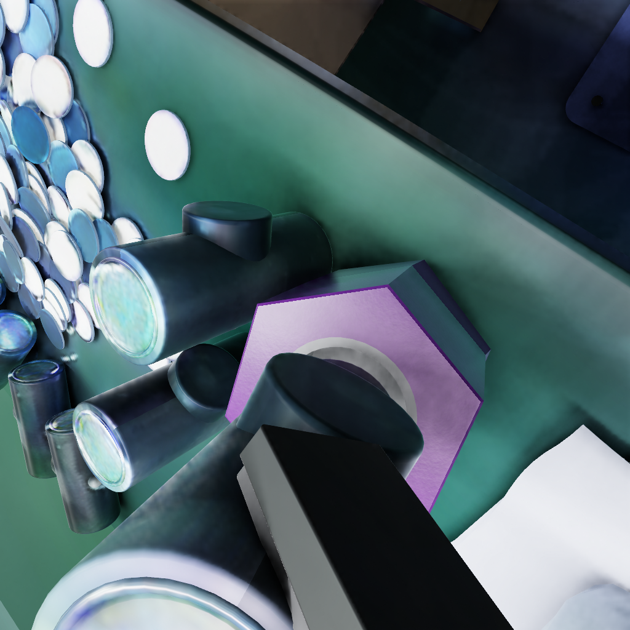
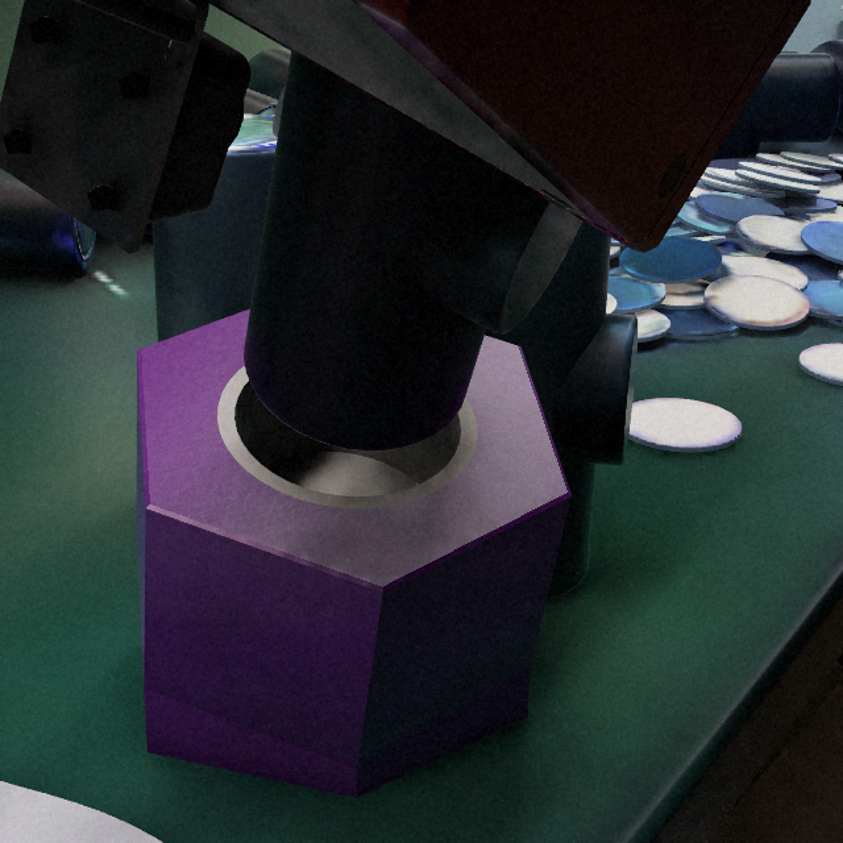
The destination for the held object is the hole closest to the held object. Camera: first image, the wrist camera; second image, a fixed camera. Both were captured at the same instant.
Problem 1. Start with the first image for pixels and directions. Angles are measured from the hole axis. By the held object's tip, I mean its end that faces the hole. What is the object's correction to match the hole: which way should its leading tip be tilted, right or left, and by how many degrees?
Right, 7 degrees
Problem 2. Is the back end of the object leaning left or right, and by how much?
Right, 7°
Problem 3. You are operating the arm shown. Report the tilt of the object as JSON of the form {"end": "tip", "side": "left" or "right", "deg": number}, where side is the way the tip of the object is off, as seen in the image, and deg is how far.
{"end": "tip", "side": "left", "deg": 7}
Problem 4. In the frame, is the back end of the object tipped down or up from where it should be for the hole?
up
